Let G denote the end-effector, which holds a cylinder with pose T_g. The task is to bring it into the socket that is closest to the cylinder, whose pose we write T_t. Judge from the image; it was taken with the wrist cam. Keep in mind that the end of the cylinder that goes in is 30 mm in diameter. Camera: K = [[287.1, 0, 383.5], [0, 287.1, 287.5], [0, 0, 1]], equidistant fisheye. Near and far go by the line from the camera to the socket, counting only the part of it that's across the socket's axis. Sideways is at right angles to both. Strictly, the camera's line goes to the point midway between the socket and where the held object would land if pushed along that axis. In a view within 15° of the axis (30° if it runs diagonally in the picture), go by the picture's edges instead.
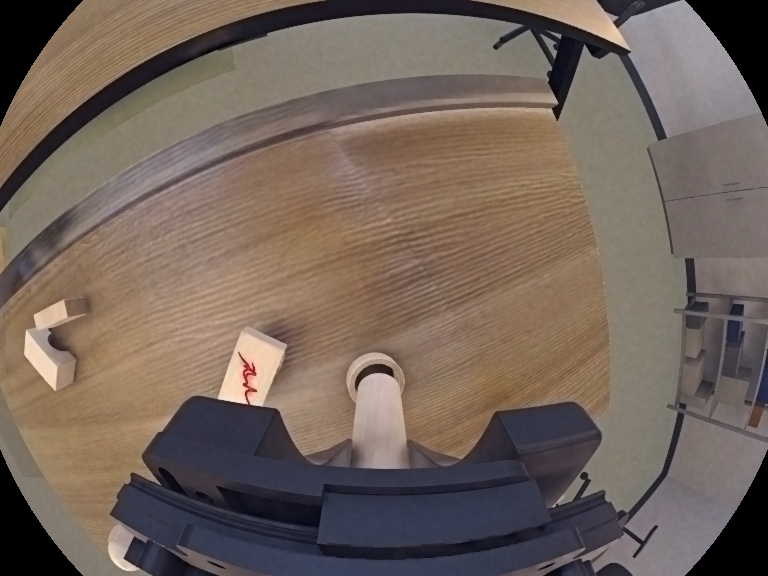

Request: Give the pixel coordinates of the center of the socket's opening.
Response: (377, 385)

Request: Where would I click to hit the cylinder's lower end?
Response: (378, 391)

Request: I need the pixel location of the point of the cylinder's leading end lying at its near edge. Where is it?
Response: (369, 374)

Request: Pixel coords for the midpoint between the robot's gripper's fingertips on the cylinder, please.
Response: (377, 445)

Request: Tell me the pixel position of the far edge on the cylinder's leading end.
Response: (387, 406)

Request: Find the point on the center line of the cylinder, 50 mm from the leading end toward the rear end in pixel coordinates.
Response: (379, 439)

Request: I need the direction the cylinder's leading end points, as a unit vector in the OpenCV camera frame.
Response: [-0.02, -0.23, 0.97]

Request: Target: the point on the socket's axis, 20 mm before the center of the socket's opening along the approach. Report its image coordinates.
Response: (383, 395)

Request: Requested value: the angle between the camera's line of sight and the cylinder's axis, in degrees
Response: 34.1°

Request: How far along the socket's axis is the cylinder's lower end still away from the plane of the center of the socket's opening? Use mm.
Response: 7.0 mm

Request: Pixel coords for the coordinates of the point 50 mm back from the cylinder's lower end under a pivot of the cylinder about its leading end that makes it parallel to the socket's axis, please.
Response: (397, 424)

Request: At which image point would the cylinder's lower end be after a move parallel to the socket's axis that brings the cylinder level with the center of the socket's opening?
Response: (376, 387)

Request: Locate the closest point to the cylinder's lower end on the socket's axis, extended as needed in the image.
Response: (379, 388)

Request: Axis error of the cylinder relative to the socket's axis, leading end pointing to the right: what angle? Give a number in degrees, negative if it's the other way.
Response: 15.1

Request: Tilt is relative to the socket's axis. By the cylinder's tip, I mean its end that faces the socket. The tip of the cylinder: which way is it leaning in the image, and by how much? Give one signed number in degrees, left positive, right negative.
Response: -15.1°

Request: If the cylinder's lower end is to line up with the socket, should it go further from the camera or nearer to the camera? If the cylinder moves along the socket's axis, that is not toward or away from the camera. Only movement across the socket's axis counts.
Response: nearer

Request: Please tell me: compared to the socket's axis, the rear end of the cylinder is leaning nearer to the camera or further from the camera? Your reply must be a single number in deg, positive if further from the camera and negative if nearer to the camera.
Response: 5.0

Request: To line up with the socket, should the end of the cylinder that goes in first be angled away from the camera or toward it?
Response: away
